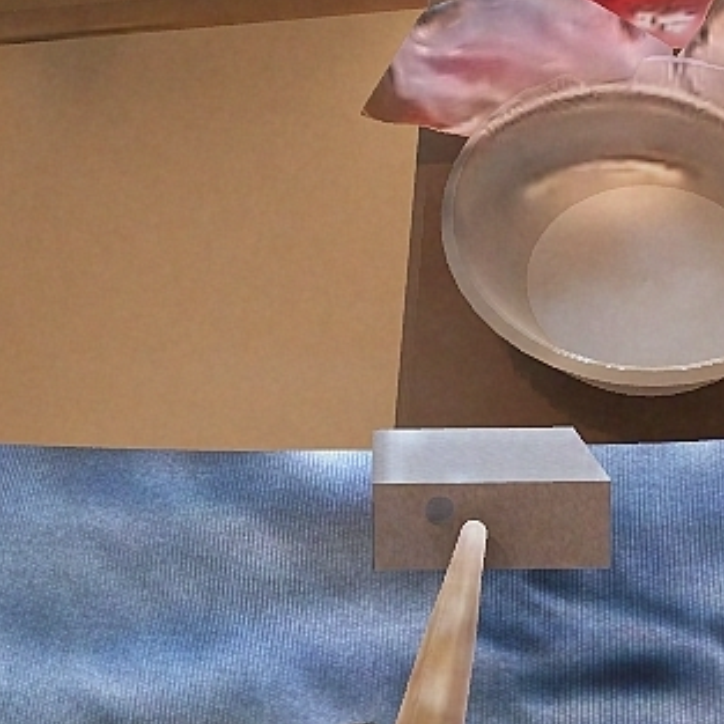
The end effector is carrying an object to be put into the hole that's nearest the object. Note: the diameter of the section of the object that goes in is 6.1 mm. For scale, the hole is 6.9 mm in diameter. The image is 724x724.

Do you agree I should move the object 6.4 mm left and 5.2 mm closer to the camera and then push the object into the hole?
No. Tilt the object's rear end 4 degrees right and 8 degrees farther from the camera, pivoting on its leading end. Then make that move, and guide it straight in.
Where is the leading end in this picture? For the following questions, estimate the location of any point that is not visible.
(473, 532)
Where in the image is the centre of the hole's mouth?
(440, 511)
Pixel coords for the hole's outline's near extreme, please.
(437, 496)
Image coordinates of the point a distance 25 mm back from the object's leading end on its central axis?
(469, 551)
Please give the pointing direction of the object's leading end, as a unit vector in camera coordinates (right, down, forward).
[0.12, 0.03, 0.99]
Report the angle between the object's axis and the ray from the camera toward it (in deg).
9
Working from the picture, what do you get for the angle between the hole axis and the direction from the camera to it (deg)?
15
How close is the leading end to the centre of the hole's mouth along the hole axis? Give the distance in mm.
Can't tell exactly from nearly end-on: roughly 0 to 21 mm. A side view would help.
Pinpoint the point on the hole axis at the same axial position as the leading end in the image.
(441, 516)
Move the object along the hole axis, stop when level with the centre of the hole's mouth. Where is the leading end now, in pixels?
(472, 527)
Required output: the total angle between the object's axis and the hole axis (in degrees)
9
